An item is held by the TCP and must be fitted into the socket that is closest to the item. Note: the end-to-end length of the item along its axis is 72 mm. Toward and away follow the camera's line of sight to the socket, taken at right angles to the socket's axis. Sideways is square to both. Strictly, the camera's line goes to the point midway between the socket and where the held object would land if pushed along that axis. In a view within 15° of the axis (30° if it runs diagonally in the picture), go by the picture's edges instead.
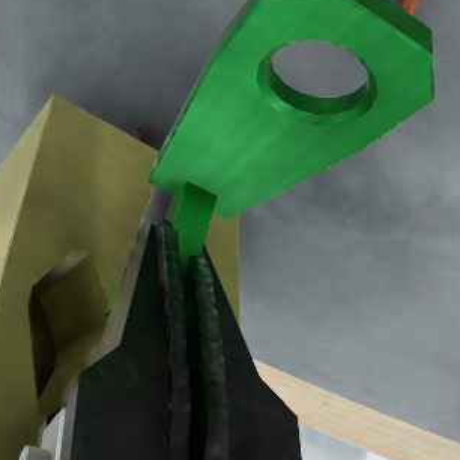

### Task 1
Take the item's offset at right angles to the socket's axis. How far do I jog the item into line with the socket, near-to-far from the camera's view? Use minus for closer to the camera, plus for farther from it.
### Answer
-21 mm
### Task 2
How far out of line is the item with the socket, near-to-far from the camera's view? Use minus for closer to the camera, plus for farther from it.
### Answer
+21 mm
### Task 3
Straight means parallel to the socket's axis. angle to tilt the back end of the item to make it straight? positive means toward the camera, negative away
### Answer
-19°
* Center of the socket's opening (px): (69, 328)
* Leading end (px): (146, 241)
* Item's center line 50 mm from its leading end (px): (276, 127)
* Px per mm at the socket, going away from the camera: 4.2
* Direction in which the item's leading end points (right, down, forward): [-0.34, 0.38, 0.86]
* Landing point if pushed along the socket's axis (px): (119, 262)
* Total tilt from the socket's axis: 19°
